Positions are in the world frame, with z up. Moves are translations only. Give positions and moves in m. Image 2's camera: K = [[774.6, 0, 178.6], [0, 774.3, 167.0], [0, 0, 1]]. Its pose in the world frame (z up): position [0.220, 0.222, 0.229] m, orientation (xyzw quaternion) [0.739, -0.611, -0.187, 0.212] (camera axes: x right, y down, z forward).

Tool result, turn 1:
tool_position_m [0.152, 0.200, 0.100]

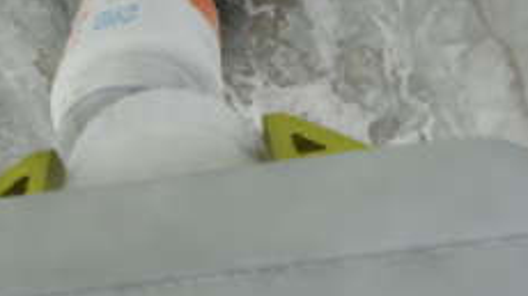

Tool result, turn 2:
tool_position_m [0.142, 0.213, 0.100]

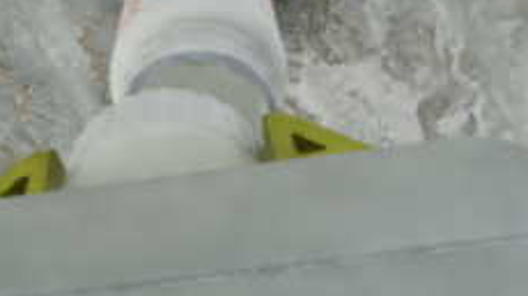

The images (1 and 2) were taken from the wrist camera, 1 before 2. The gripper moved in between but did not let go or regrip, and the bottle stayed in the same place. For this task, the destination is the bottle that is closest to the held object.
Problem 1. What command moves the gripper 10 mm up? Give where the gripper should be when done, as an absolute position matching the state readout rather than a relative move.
[0.142, 0.213, 0.110]
